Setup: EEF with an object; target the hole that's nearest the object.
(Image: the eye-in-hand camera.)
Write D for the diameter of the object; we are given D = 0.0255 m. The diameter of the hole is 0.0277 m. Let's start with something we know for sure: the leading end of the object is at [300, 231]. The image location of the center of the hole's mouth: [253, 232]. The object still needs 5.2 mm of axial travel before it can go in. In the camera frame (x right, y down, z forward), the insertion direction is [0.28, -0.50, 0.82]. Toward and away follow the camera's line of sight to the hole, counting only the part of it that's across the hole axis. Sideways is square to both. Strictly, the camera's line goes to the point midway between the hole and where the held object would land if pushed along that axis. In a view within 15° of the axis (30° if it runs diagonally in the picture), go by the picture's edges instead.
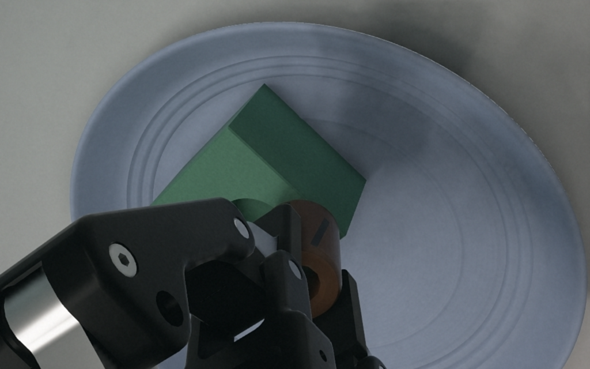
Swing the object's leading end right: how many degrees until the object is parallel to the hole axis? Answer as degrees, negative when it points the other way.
11
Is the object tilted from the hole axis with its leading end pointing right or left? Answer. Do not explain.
Left
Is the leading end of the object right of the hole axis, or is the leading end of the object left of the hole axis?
Right
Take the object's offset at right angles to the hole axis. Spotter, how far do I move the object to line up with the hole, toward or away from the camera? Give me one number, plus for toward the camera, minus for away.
-14.2 mm
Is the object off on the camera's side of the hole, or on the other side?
the camera's side
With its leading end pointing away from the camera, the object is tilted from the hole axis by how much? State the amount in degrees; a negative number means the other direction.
11
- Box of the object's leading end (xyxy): [262, 197, 338, 264]
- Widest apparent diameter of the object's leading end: 77 px
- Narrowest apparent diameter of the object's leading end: 66 px
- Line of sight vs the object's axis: 30 degrees
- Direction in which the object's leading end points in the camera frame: [0.03, -0.43, 0.90]
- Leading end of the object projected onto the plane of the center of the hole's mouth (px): [304, 222]
